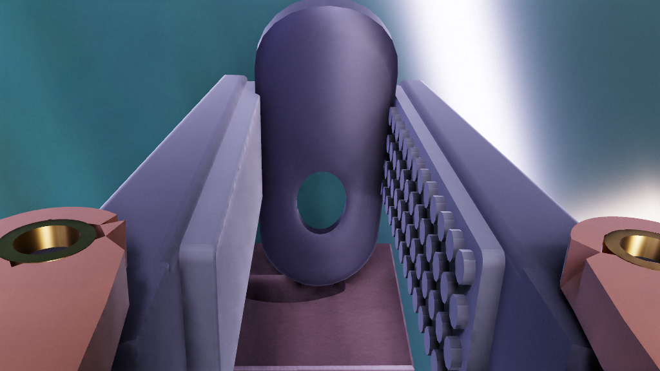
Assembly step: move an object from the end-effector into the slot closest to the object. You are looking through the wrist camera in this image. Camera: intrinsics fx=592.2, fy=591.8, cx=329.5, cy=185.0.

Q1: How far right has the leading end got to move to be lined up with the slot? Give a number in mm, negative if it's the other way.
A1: -6.6
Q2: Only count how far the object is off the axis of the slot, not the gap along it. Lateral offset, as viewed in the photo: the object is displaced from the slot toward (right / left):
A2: Right
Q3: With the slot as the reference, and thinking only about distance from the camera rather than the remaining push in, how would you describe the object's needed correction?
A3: Closer to the camera
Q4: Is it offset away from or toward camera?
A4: Away
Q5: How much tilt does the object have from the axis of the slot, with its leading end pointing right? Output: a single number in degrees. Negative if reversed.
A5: -1
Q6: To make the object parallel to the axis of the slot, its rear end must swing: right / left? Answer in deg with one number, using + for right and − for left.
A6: -1
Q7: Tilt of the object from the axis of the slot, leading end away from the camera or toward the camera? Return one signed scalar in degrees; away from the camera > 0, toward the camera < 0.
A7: +1
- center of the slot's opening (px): (284, 288)
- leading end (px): (317, 278)
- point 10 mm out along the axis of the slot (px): (284, 249)
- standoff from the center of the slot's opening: 1.0 mm
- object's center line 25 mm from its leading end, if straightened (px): (319, 175)
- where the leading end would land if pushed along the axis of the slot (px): (317, 282)
